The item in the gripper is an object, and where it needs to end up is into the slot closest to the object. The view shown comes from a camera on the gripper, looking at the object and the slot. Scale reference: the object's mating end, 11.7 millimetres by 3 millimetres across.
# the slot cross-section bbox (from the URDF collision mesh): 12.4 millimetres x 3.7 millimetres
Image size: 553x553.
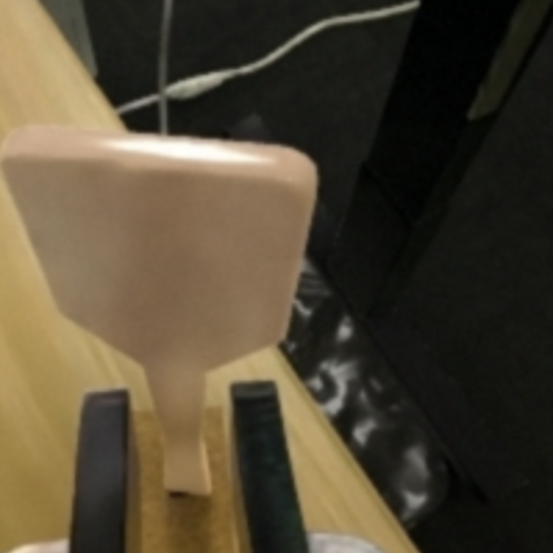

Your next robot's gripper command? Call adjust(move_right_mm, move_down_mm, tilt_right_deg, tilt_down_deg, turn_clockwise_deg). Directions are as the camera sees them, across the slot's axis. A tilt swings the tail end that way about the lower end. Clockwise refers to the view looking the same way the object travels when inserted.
adjust(0.0, -0.1, -1, 0, -12)
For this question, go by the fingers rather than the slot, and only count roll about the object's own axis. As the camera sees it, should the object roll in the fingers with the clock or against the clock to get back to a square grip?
against the clock
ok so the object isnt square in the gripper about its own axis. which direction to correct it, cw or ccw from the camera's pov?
ccw
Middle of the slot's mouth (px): (188,488)
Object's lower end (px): (188,487)
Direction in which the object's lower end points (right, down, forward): [0.11, 0.30, 0.95]
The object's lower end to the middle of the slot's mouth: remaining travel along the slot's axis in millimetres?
Hard to tell when looking along the axis: about 0 to 8 mm. A look from the side would settle it.
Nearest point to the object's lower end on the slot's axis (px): (188,487)
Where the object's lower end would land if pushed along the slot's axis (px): (188,489)
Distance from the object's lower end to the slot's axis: 0 mm
